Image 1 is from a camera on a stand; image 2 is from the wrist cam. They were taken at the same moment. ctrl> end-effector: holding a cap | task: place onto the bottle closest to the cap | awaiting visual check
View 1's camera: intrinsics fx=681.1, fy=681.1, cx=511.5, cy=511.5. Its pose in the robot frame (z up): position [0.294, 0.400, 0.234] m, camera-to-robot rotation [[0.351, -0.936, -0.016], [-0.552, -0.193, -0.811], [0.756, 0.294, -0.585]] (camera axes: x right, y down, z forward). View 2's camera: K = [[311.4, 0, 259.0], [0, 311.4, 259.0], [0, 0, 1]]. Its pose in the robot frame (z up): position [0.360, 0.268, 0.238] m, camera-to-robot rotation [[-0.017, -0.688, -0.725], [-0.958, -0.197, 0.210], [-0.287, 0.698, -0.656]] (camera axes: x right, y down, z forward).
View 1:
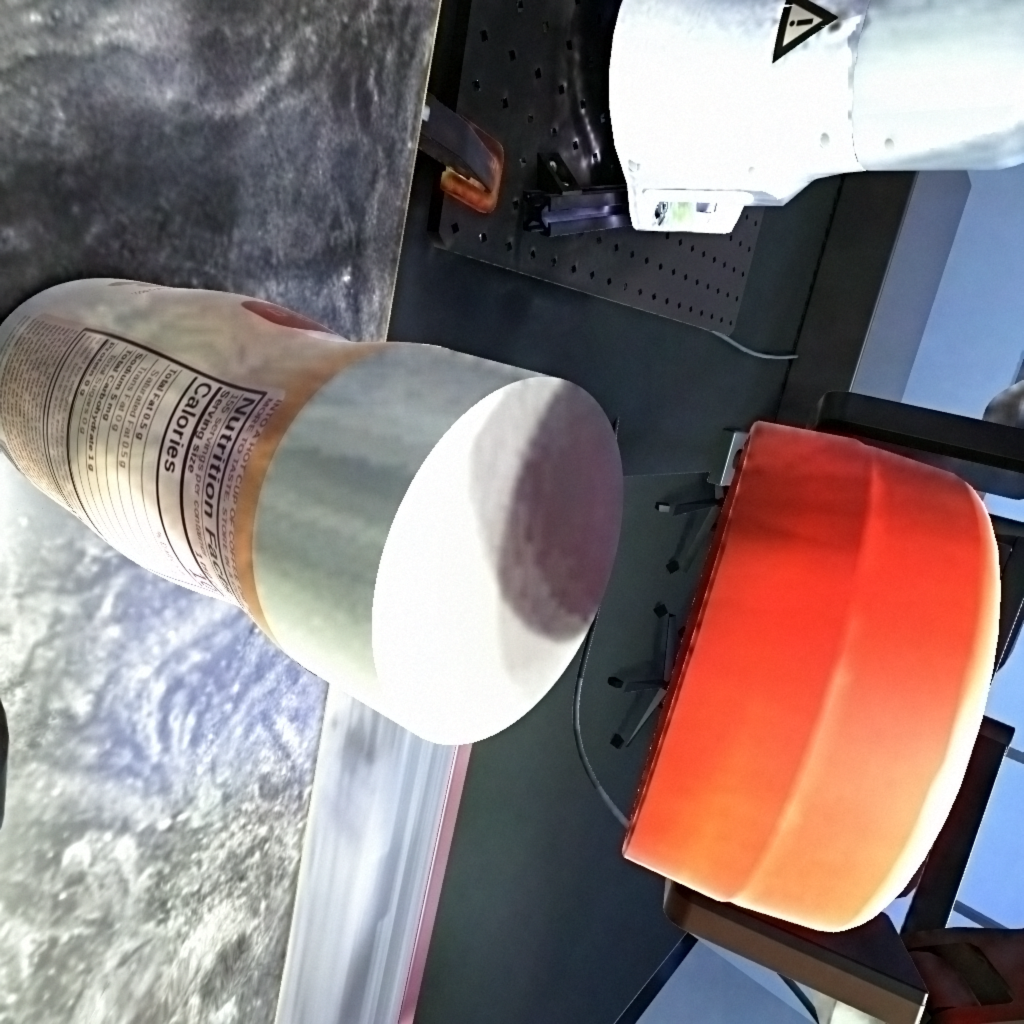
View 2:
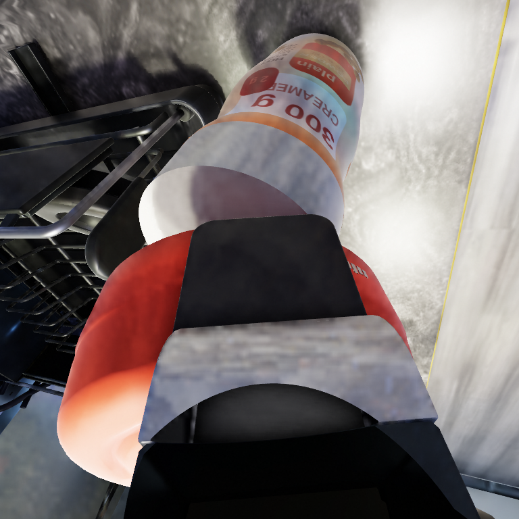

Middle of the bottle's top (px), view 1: (525, 567)
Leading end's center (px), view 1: (685, 632)
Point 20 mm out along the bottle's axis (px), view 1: (623, 610)
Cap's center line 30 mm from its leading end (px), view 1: (874, 694)
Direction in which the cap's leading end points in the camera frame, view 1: [-0.92, -0.28, 0.26]
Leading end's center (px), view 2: (245, 328)
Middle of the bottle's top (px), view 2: (229, 253)
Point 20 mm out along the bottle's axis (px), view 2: (206, 299)
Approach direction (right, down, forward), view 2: [0.29, -0.70, 0.66]
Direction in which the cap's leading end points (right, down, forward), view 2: [-0.06, -0.67, 0.74]
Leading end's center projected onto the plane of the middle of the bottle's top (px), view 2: (269, 263)
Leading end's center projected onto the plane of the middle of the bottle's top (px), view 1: (564, 579)
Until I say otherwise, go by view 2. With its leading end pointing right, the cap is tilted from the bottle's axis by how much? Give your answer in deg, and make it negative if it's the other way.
-18.0
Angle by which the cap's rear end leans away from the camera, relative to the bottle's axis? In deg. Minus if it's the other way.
-10.7
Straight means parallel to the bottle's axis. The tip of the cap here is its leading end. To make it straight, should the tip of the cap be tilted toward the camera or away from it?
The tip should be tilted 10.7° toward the camera.
